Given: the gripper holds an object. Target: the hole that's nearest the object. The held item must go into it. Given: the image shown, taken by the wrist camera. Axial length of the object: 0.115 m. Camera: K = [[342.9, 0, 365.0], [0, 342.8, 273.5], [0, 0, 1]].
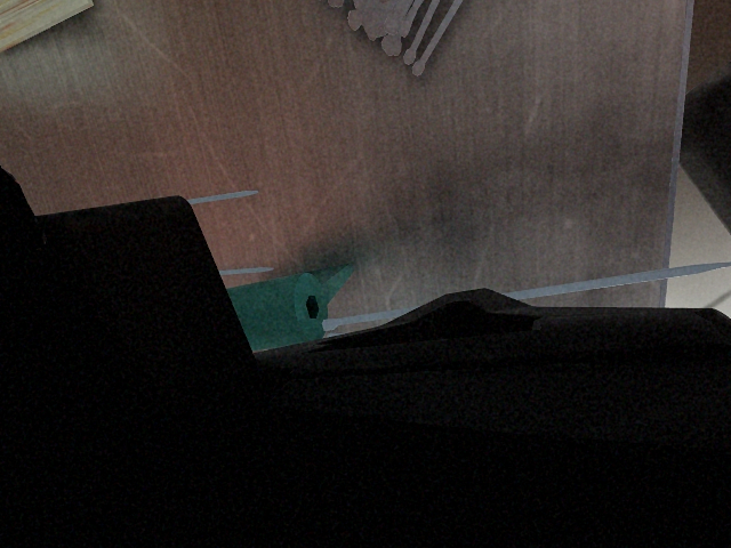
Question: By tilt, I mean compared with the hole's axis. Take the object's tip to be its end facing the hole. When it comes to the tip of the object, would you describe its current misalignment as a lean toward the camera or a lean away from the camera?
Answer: Away

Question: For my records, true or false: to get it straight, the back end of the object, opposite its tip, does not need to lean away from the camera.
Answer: False

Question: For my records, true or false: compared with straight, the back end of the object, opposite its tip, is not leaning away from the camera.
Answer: True

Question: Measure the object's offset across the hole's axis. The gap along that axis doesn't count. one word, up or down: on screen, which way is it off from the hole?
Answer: down

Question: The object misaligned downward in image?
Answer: Yes
